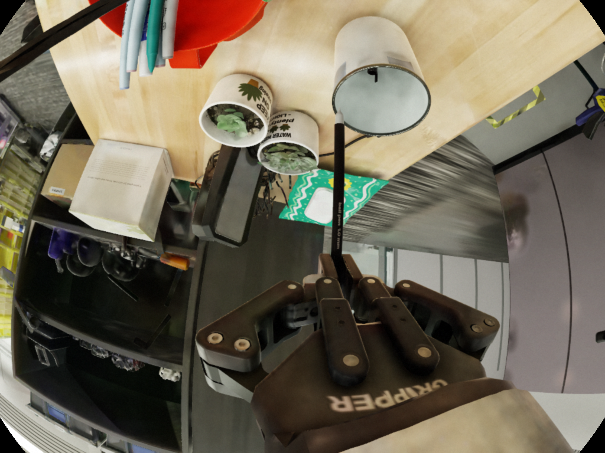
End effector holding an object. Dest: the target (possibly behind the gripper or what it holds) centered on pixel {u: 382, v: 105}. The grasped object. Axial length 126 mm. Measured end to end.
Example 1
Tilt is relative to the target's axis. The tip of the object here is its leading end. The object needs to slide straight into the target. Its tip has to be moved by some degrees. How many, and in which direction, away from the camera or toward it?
18 degrees, away from the camera.
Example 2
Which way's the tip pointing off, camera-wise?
Toward the camera.
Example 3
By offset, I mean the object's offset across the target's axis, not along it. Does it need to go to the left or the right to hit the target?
right
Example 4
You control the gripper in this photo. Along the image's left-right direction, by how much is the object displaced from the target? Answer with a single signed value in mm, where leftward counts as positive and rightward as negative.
+31.4 mm
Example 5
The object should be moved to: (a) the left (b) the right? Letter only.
b
